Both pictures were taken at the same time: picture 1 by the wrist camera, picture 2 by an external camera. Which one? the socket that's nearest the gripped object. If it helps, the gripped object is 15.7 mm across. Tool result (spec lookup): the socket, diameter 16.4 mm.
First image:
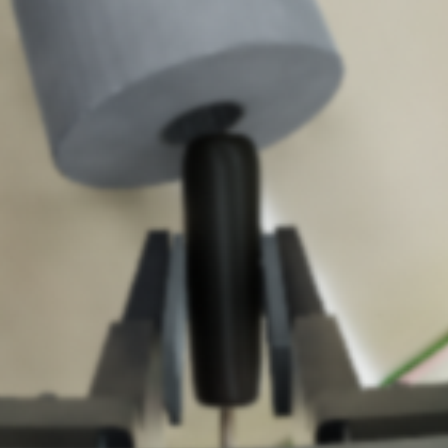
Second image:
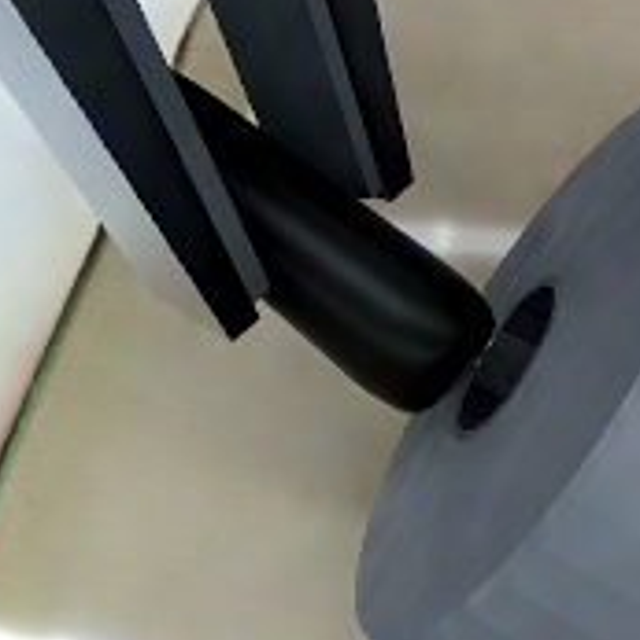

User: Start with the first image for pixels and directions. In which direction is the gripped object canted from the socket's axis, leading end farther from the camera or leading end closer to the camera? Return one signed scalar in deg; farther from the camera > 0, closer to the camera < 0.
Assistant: -12
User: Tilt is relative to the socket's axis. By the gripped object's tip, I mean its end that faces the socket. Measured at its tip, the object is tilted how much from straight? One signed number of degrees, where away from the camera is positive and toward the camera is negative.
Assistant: -12°
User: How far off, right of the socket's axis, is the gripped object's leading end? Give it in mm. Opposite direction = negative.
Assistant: 3
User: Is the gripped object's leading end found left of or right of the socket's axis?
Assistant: right
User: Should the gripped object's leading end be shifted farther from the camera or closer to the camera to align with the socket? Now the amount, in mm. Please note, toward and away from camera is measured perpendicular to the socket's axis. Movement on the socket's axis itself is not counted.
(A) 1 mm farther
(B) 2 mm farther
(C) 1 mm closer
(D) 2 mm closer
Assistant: D
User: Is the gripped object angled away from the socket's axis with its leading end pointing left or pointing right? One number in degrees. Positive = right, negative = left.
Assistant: 18
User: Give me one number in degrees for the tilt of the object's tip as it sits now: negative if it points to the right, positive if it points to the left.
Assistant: -18°
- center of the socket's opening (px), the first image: (202, 124)
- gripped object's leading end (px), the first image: (220, 135)
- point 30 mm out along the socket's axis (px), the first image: (252, 265)
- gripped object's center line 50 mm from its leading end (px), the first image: (226, 389)
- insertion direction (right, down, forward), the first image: [-0.33, -0.88, 0.35]
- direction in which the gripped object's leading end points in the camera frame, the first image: [-0.03, -0.99, 0.16]
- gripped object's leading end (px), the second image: (461, 373)
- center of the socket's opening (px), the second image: (504, 358)
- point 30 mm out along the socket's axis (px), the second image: (239, 211)
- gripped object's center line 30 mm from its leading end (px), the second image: (252, 204)
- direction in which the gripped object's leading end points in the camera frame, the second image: [0.70, 0.62, -0.36]
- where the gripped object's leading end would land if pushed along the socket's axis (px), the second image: (484, 386)
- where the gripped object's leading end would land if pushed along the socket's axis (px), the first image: (216, 124)
